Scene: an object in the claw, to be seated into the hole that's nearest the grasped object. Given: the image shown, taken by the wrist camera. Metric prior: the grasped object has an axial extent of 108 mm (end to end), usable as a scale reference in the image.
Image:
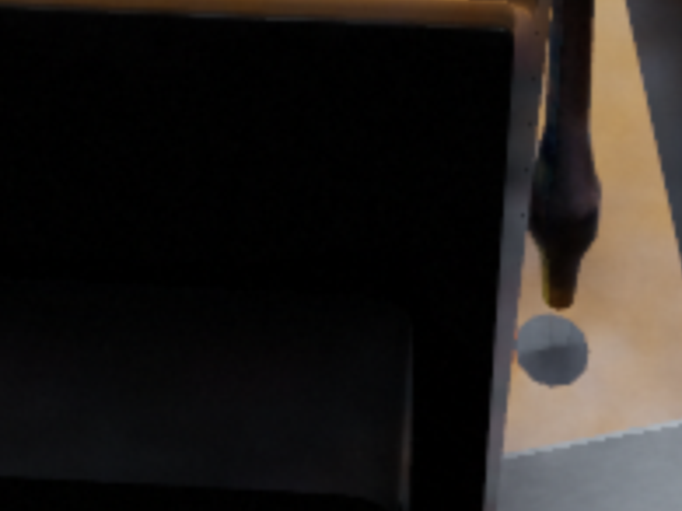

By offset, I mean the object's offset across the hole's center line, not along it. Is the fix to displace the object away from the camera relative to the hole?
Yes
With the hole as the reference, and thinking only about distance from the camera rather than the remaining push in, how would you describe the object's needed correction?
Further from the camera
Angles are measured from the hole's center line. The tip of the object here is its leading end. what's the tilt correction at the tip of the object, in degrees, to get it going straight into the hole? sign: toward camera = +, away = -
-4°
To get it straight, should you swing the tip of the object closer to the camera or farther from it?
farther
